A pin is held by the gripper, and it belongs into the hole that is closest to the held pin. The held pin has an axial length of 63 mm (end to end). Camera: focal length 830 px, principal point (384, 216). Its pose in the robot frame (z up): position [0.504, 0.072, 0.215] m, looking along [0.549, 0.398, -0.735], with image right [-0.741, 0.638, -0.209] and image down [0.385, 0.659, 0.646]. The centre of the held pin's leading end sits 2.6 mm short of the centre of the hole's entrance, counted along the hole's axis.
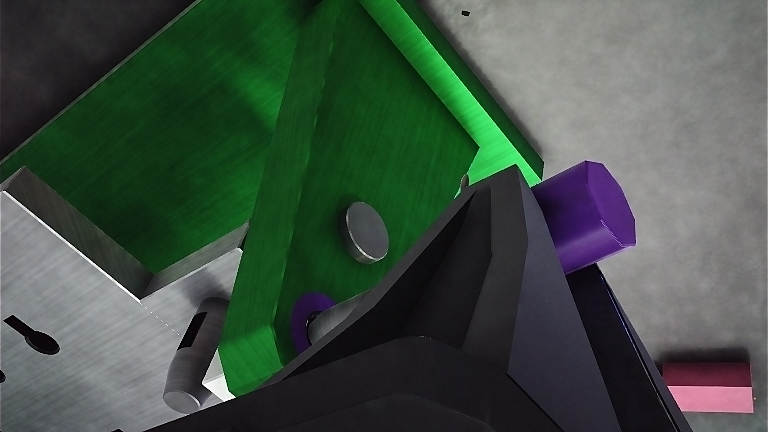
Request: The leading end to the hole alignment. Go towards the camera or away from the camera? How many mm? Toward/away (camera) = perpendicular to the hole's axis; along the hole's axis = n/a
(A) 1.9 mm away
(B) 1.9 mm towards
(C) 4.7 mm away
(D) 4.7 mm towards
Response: C
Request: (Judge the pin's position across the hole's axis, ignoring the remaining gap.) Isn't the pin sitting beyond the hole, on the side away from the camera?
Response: No
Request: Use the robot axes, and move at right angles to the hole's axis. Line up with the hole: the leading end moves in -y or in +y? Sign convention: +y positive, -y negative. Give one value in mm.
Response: 2.9
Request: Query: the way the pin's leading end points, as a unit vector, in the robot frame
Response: [1.00, 0.00, 0.02]
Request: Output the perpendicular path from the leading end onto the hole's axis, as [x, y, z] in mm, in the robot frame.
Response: [0.0, 2.9, -3.7]
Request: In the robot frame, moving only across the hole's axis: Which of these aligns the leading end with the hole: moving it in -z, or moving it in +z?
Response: -z
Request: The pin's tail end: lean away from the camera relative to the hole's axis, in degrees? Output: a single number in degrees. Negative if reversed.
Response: 0
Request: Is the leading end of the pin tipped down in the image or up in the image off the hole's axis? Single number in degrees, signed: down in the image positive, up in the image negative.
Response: 0
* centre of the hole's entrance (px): (323, 335)
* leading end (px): (318, 336)
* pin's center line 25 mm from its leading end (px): (418, 290)
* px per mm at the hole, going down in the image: 5.1
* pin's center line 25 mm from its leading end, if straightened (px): (418, 291)
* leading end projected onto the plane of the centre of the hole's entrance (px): (308, 341)
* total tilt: 0 deg
